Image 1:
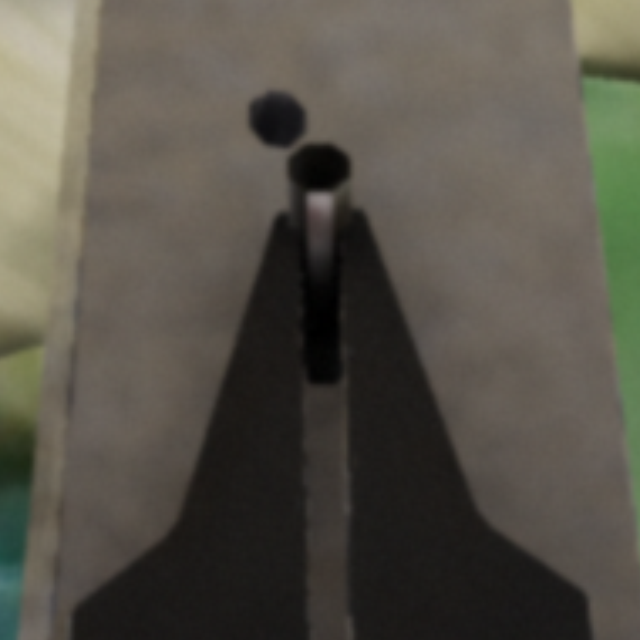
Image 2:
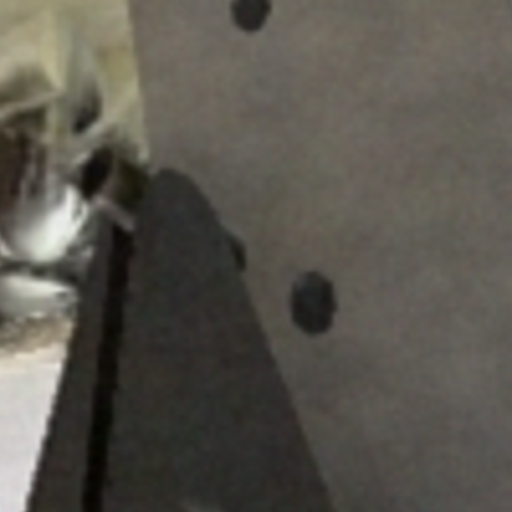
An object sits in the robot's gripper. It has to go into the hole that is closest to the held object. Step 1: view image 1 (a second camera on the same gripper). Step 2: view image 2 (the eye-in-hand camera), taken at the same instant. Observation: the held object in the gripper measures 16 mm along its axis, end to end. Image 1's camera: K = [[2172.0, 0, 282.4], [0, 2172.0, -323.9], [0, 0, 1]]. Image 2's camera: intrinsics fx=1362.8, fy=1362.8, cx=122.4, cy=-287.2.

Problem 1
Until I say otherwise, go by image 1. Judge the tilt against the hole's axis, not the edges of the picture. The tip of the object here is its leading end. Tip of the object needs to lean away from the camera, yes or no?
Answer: Yes
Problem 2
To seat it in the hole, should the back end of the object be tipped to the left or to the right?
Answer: right
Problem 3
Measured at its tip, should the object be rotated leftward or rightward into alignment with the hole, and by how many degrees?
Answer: Leftward, 16°
